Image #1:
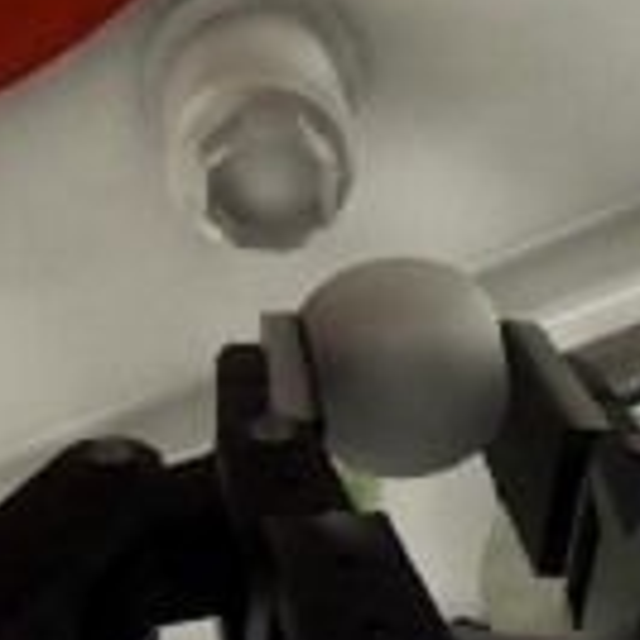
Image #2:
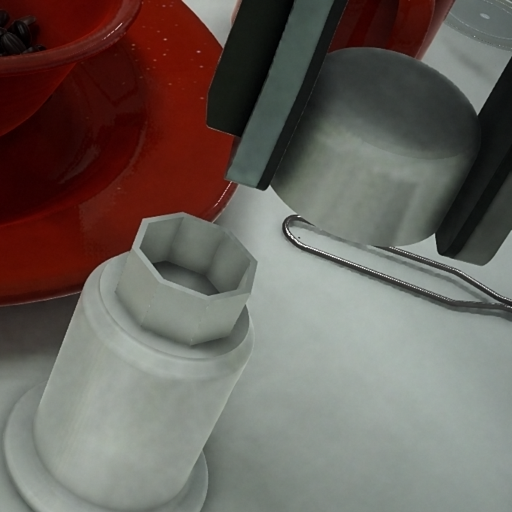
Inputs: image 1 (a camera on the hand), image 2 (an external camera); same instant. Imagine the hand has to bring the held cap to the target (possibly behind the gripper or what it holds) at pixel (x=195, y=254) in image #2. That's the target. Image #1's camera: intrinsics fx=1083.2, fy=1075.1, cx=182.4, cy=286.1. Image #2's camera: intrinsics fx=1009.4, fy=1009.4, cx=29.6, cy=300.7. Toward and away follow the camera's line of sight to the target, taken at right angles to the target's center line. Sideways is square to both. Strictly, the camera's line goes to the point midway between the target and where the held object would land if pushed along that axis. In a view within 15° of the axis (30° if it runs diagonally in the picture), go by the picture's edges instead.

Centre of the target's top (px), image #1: (267, 195)
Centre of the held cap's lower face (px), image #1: (392, 344)
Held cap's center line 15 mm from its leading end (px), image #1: (406, 407)
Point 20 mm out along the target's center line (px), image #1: (276, 242)
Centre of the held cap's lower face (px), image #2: (353, 175)
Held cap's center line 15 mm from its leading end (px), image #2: (392, 105)
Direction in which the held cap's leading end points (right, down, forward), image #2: [-0.16, 0.64, 0.75]
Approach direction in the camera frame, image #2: [-0.22, 0.71, 0.67]
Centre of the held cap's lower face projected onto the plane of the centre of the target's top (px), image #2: (275, 318)
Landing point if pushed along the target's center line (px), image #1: (361, 250)

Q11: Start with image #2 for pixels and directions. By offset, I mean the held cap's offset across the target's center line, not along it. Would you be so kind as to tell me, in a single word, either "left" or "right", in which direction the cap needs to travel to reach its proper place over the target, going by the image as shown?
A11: left

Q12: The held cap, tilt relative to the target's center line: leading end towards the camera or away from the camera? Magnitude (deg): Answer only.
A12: Away, 7 deg

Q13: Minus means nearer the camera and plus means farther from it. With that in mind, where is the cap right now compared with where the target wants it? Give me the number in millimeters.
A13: -8 mm

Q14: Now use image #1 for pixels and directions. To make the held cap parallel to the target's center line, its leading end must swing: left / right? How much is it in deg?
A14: Left, 4 deg

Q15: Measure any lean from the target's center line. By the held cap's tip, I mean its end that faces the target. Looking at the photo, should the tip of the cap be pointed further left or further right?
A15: It should be pointed further left.
